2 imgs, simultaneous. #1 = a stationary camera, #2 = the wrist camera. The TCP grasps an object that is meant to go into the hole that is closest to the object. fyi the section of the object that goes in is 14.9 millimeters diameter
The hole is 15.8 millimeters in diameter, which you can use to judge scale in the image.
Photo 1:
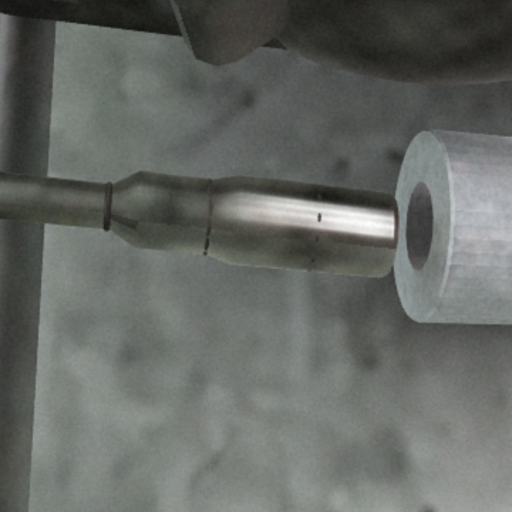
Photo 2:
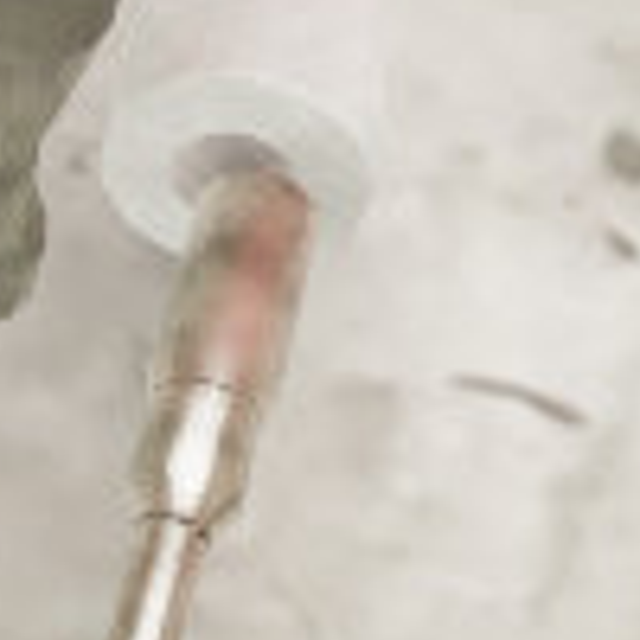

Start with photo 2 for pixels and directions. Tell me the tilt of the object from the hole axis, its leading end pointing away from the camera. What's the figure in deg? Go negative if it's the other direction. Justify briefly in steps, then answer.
If it were straight, the object would be seen about 47° from end-on
It's seen about 48° from end-on
Its tail end leans 48 - 47 = 1° away from the camera, so its leading end points towards the camera
Answer: -1

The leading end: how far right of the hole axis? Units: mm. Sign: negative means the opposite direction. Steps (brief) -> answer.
Leading end at [259, 210], hole at [231, 179]
Gap along the axis ≈ 6.7 mm
Pushed straight in, it lands at [266, 170]
Its miss has a component of 32.8 px right
Scale that way ≈ 8.17 px/mm
Offset = 32.8 / 8.17 = 4.0 mm
Answer: 4.0

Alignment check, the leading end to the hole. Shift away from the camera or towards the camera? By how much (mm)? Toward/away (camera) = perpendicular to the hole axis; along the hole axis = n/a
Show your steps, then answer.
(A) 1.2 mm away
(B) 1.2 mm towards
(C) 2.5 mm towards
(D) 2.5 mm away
Photo 2: leading end at [259, 210], hole at [231, 179]
Photo 1: leading end at [389, 235], hole at [419, 226]
Let g be the gap along the axis, d the offset away from photo 2's camera, and s the offset to the right in photo 2
s ≈ 4.0 mm
In photo 2 it looks 3.1 mm out along the axis: 0.72 g + 0.69 d - 0.01 s = 3.1
In photo 1 it looks 5.1 mm out along the axis: 0.95 g + 0.25 d - 0.17 s = 5.1
Solving: g = 6.7 mm, d = -2.5 mm
Answer: D
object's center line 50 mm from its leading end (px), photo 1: [76, 203]
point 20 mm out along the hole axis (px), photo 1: [307, 219]
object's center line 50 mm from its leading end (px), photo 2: [162, 573]
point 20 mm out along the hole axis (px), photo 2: [207, 302]
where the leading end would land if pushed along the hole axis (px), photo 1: [426, 237]

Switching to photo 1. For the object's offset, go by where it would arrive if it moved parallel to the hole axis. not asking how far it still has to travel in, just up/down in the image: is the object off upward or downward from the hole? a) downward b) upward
a

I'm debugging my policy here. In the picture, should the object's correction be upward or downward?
Upward
